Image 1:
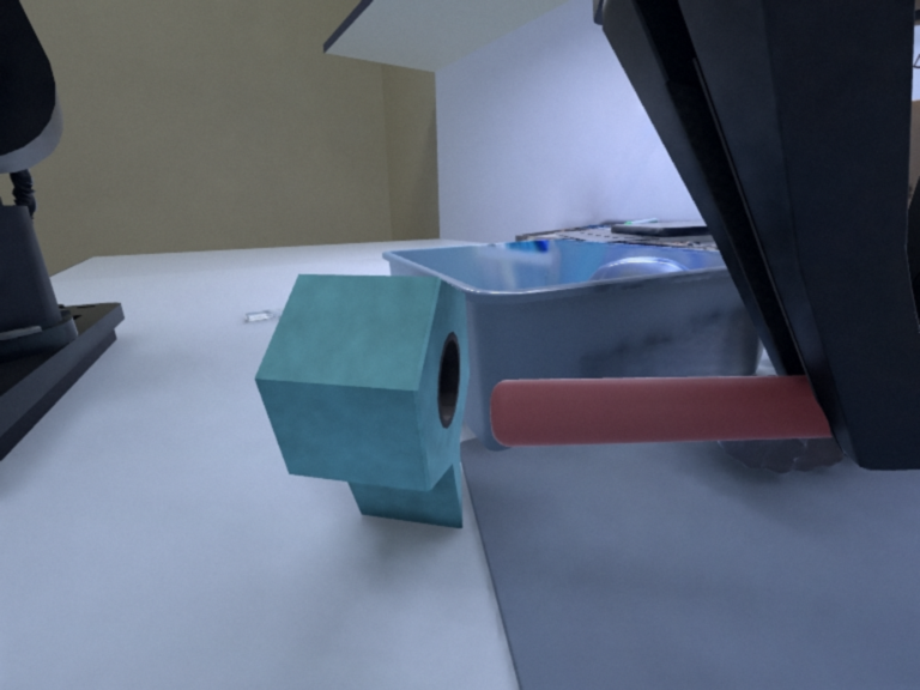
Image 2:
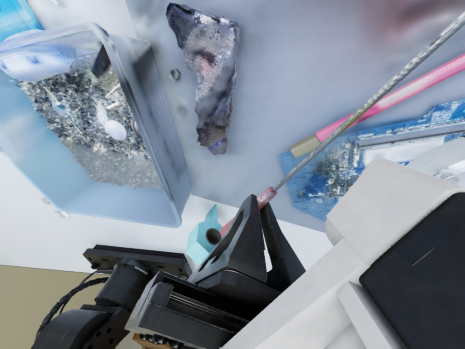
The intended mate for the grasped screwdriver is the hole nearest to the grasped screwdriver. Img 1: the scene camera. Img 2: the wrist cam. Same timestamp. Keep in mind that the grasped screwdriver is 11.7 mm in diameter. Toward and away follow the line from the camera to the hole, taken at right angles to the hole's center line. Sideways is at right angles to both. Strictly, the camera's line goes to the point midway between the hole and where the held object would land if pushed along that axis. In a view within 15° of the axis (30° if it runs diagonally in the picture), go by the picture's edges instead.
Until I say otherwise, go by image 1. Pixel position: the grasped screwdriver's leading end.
[492, 413]

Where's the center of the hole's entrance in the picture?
[450, 379]

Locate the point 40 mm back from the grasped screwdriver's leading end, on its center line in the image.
[739, 409]

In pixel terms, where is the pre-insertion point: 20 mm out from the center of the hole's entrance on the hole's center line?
[554, 387]

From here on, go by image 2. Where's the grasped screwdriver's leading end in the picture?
[224, 233]

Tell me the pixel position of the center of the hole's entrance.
[213, 236]

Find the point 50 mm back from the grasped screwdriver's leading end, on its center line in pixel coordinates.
[249, 210]

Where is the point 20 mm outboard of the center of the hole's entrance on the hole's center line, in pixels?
[223, 227]

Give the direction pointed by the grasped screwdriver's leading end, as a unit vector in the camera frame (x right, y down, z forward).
[-0.48, 0.60, 0.64]

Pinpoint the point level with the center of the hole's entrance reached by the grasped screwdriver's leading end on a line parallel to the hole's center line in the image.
[220, 237]

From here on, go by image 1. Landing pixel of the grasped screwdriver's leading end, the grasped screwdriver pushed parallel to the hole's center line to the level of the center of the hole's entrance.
[441, 409]

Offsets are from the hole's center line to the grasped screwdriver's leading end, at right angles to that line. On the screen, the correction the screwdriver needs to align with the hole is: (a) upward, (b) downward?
(a) upward

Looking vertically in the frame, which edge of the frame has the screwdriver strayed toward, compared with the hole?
The bottom edge

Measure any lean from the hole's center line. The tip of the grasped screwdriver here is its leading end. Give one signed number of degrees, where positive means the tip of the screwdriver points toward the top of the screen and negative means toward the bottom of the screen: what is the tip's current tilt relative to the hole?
-6

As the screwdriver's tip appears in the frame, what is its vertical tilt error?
Tip tilted down

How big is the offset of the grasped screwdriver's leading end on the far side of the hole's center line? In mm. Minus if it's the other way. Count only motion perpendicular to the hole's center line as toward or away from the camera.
-5

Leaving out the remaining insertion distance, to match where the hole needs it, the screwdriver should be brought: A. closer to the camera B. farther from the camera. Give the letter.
B

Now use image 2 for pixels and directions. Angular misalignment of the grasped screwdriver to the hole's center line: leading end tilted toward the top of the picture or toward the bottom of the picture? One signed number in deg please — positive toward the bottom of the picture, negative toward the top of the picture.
0

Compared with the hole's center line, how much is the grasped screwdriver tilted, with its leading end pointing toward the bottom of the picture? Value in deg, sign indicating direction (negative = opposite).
0
